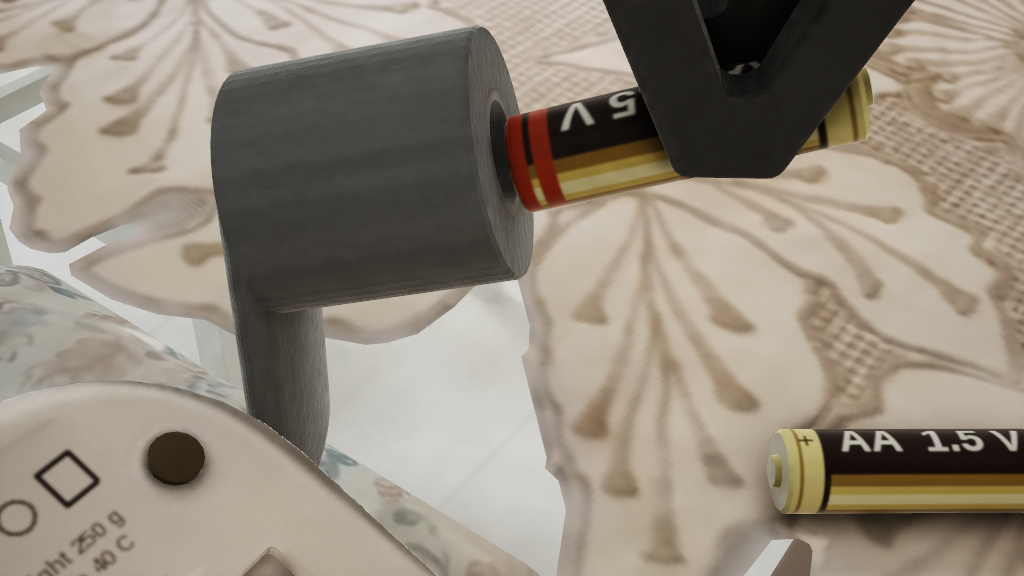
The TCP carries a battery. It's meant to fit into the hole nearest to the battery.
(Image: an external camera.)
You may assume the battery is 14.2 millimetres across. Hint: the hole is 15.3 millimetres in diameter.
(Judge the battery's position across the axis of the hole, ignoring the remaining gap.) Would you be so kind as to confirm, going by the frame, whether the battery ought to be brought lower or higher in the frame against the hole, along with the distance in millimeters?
Higher, 2 mm
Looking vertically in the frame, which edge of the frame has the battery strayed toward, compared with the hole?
The bottom edge
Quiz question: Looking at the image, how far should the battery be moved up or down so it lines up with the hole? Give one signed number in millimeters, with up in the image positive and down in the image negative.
+2 mm
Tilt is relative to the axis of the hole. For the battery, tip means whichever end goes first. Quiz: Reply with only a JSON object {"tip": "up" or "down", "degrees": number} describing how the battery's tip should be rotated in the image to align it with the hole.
{"tip": "up", "degrees": 3}
